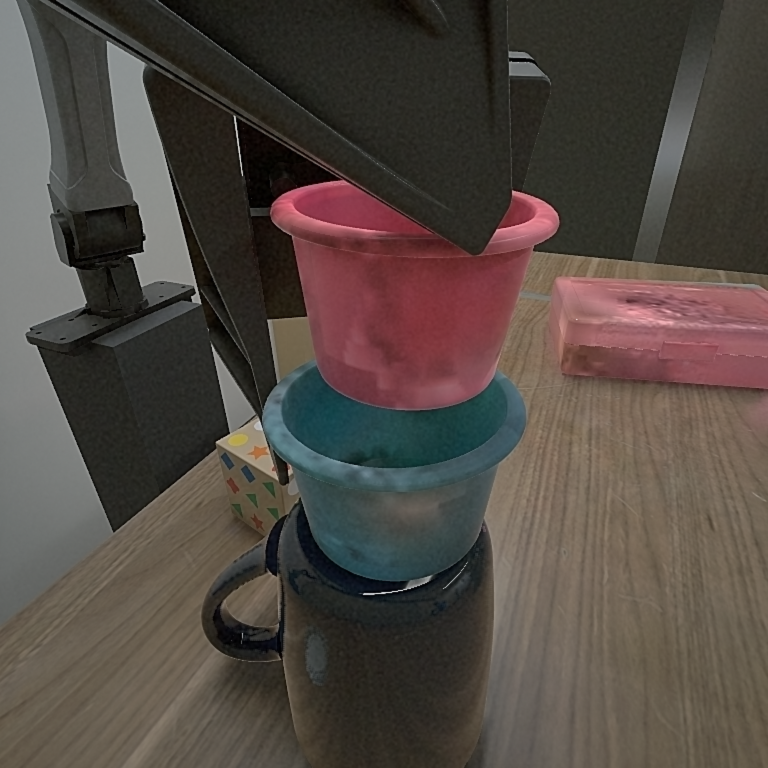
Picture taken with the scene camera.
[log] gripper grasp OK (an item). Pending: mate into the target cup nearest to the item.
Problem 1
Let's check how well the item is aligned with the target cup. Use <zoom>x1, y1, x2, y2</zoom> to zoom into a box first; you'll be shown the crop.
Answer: <zoom>190, 180, 610, 600</zoom>
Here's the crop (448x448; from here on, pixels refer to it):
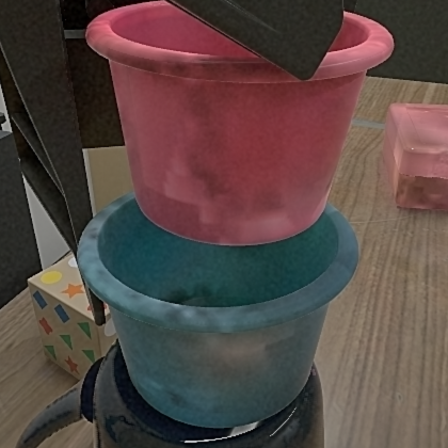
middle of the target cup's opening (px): (216, 231)
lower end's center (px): (229, 194)
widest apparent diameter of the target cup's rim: 239 px
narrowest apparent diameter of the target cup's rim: 128 px
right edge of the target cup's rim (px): (336, 231)
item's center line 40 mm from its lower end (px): (237, 49)
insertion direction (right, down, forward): [0.01, 0.86, 0.50]
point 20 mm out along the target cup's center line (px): (216, 164)
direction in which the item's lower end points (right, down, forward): [-0.02, 0.85, 0.53]
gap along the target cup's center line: 7 mm
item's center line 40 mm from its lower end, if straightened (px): (231, 48)
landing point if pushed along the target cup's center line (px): (229, 216)
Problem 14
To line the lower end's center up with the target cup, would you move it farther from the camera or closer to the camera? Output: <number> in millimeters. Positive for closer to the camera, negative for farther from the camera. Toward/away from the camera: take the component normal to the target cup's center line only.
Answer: 8
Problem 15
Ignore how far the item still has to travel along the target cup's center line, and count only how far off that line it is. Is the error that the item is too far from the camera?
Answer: Yes
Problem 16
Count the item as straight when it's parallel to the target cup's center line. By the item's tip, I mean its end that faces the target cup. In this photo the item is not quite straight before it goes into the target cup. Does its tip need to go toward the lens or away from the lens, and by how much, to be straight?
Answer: Toward the lens, 1.6°
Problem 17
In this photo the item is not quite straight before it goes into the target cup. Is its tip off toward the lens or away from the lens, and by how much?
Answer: Away from the lens, 1.6°
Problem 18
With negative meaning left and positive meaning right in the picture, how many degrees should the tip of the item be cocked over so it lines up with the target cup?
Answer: 2.2°
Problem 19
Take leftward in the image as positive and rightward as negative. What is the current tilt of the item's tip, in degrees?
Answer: 2.2°
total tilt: 2.7°
